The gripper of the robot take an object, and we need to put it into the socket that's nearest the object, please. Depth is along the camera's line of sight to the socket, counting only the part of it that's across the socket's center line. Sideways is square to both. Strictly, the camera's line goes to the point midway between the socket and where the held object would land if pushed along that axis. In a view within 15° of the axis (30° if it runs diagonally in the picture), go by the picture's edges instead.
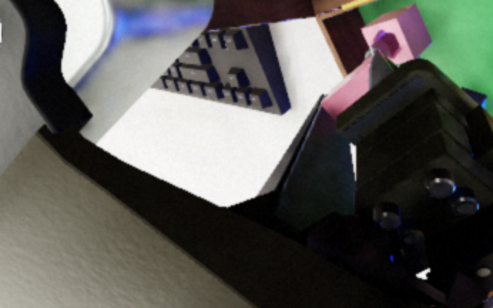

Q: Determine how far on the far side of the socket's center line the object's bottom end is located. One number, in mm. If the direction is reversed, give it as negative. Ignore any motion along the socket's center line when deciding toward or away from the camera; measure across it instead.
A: 4
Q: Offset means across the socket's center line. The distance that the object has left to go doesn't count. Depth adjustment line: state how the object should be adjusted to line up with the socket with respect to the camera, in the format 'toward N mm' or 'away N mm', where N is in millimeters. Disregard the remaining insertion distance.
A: toward 4 mm
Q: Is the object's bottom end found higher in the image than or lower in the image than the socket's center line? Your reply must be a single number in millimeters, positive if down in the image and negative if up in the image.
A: 0
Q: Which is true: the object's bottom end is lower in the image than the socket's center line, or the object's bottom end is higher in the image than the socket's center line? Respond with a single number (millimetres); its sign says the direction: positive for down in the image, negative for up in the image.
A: 0
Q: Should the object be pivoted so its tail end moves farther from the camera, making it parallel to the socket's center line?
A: Yes
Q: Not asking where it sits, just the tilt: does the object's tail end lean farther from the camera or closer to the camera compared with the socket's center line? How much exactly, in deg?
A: 20 degrees closer
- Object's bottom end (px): x=380, y=50
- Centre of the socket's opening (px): x=387, y=44
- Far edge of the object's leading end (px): x=373, y=56
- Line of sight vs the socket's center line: 38 degrees
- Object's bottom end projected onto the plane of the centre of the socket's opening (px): x=382, y=48
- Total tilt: 21 degrees
